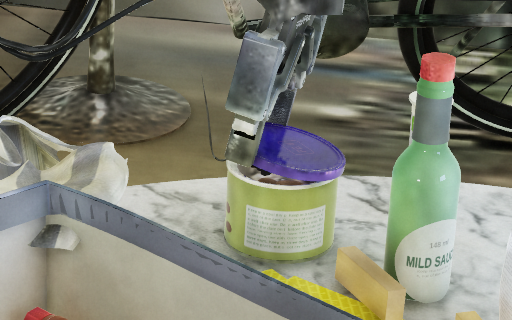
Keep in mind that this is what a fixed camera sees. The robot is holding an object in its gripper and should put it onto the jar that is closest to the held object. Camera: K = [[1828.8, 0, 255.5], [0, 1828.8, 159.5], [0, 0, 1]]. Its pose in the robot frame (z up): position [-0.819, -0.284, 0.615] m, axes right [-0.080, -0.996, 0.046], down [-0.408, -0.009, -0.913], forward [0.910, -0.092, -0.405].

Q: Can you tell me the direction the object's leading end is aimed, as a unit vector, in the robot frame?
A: [-0.02, 0.20, -0.98]

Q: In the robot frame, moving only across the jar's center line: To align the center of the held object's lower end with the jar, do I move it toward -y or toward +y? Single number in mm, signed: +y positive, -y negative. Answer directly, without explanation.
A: 1

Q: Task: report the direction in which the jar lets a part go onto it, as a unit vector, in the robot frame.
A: [0.00, 0.00, -1.00]

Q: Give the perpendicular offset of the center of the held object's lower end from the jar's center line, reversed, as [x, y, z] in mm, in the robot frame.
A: [8.7, 1.0, 0.0]

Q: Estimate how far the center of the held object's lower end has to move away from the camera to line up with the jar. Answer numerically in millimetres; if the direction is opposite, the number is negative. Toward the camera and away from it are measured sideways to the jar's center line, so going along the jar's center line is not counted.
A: 8

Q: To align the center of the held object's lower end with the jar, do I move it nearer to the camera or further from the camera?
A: Further

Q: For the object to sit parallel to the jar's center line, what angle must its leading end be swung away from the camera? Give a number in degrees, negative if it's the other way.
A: 2

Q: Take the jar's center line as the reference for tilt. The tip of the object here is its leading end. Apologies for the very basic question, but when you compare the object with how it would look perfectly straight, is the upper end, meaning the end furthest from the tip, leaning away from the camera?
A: Yes
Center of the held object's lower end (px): (286, 155)
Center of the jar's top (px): (283, 161)
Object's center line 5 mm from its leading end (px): (288, 149)
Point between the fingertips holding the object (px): (251, 158)
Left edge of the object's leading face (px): (229, 140)
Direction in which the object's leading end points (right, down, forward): [-0.25, 0.90, 0.36]
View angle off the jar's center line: 66°
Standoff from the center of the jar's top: 9 mm
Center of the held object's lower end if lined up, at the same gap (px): (284, 150)
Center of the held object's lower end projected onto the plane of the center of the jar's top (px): (286, 166)
